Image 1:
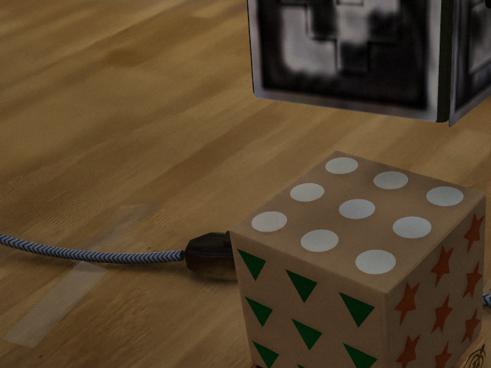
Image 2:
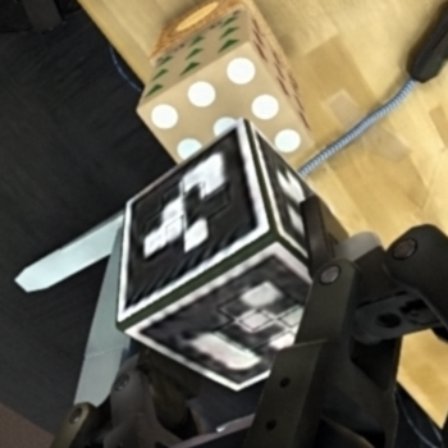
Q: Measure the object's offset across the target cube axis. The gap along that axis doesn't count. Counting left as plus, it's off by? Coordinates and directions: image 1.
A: -11.1 mm

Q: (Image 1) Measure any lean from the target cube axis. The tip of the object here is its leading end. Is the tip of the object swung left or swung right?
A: It's swung left.

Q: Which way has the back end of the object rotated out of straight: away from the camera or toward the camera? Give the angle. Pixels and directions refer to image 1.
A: Away from the camera, 7°

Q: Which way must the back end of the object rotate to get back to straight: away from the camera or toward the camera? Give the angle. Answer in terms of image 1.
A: Toward the camera, 7°

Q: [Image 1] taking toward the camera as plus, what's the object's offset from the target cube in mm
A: -5.3 mm

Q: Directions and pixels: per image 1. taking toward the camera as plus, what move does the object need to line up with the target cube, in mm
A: +5.3 mm

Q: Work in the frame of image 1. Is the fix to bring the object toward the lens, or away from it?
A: Toward the lens, 5.3 mm.
